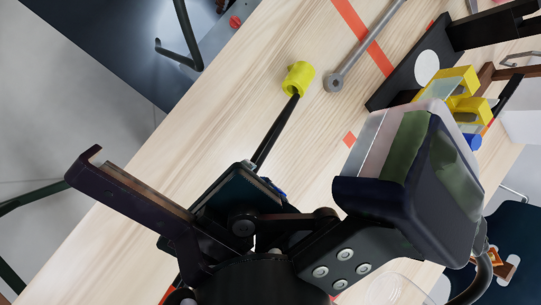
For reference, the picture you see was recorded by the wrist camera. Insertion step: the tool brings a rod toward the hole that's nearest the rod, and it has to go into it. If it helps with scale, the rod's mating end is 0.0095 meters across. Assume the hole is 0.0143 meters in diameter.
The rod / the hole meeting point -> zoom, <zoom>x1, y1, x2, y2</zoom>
<zoom>240, 50, 340, 150</zoom>
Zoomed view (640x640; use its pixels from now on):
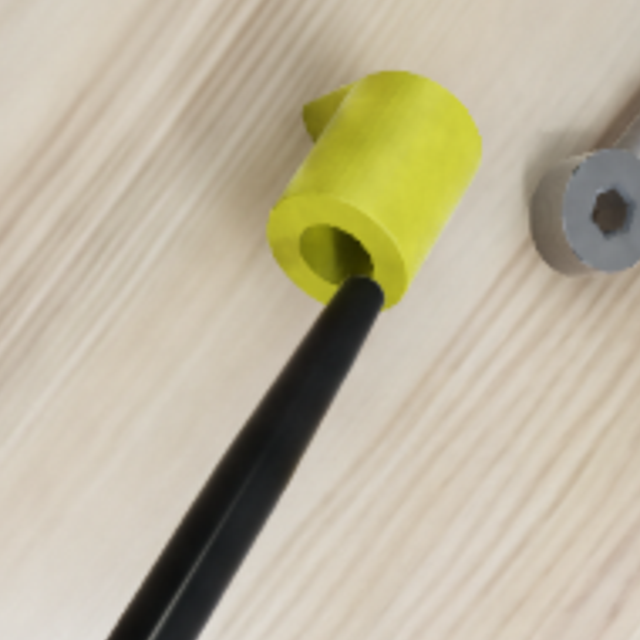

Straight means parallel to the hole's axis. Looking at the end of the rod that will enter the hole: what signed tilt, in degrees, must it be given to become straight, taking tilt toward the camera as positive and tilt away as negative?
5°

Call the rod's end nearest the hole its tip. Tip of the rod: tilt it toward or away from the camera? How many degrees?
Toward, 5°

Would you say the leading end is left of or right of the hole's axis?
right

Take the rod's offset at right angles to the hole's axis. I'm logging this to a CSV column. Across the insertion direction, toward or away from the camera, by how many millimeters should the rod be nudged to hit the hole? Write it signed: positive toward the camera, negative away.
-4.2

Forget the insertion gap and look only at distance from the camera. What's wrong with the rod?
Too close to the camera.
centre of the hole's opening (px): (335, 256)
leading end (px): (367, 287)
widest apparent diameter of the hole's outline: 84 px
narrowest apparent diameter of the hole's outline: 53 px
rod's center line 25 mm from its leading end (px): (304, 390)
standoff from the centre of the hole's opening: 5.0 mm
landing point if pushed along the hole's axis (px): (379, 266)
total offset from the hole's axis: 8.4 mm
